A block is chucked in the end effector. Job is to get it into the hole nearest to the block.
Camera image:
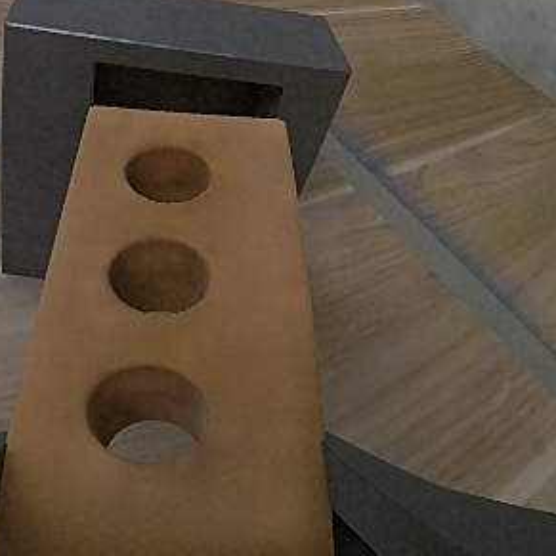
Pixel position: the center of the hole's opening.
(182, 123)
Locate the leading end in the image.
(187, 154)
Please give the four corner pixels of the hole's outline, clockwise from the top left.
(92, 60), (290, 86), (258, 175), (80, 155)
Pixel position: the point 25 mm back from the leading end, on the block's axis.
(183, 226)
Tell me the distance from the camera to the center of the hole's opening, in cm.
17.4 cm
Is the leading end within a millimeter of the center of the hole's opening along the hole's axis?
no
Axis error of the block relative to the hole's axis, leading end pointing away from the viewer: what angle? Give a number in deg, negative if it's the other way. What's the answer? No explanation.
-1
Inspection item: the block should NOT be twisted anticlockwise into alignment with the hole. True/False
True
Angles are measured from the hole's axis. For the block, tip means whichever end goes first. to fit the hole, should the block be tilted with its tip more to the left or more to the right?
left
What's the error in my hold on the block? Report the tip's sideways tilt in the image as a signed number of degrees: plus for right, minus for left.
5°
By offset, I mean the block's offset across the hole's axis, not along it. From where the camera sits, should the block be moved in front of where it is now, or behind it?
behind
